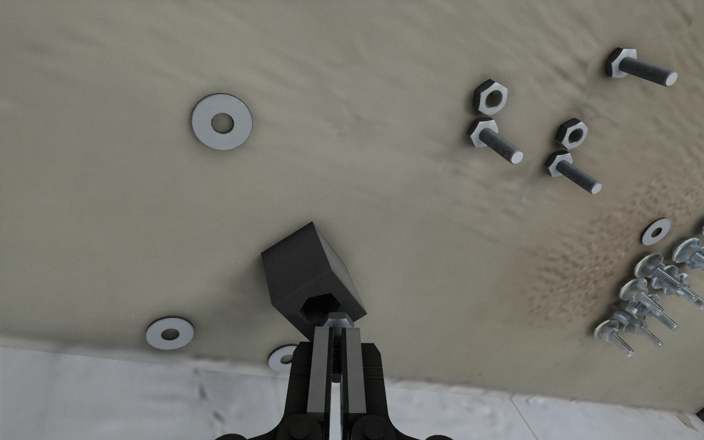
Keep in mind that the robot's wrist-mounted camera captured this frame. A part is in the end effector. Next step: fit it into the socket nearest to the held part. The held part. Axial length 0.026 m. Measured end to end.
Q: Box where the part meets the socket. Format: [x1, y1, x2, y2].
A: [270, 290, 390, 410]
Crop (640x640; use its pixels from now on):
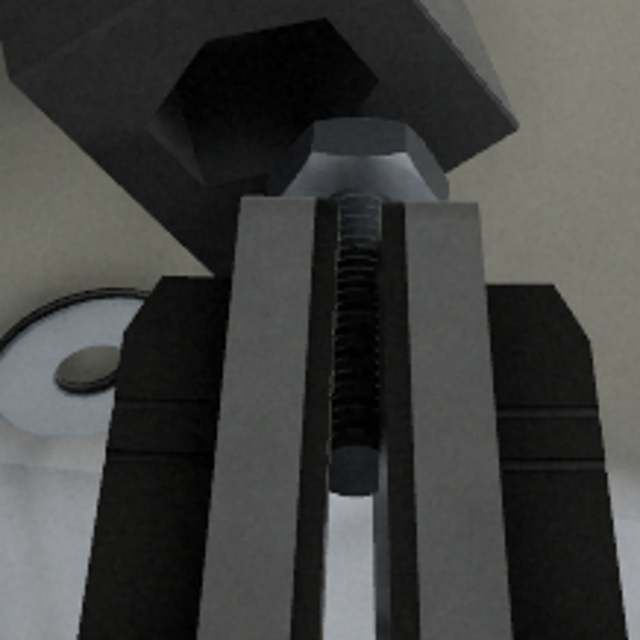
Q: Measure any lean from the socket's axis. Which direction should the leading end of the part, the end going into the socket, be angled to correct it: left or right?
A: left
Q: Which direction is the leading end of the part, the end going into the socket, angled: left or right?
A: right
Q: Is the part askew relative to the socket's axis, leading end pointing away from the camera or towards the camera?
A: away
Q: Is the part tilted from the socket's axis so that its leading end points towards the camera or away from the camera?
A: away
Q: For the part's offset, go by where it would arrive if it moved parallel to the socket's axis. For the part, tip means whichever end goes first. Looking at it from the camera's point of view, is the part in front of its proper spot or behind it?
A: behind
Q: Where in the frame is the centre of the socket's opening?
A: (264, 103)
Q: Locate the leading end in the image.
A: (358, 175)
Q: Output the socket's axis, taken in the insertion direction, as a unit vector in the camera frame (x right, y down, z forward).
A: [-0.30, -0.55, 0.78]
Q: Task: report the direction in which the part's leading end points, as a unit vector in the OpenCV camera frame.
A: [-0.02, -0.51, 0.86]
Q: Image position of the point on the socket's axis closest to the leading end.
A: (274, 135)
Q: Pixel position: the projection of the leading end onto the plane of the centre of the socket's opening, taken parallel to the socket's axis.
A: (347, 144)
